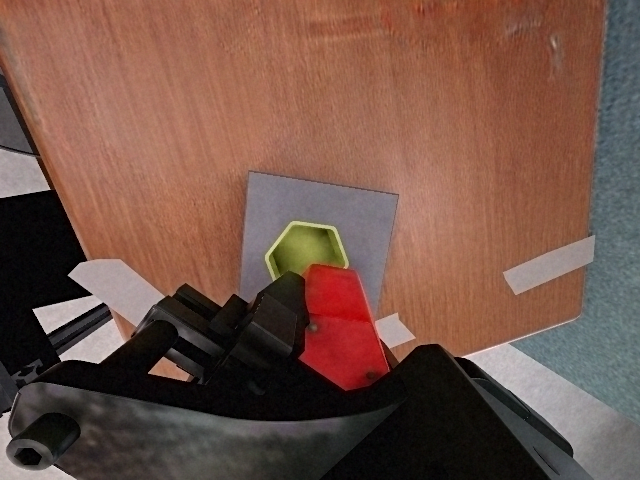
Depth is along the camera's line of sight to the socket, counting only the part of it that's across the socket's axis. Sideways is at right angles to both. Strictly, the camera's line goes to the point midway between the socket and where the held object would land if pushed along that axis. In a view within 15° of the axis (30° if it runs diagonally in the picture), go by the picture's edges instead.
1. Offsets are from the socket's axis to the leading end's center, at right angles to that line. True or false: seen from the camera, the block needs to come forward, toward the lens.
True

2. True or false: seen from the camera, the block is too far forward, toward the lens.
False

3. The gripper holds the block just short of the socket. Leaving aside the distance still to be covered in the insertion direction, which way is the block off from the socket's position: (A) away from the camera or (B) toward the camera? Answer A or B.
A

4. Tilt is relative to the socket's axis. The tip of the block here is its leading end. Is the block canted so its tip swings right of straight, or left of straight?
Right
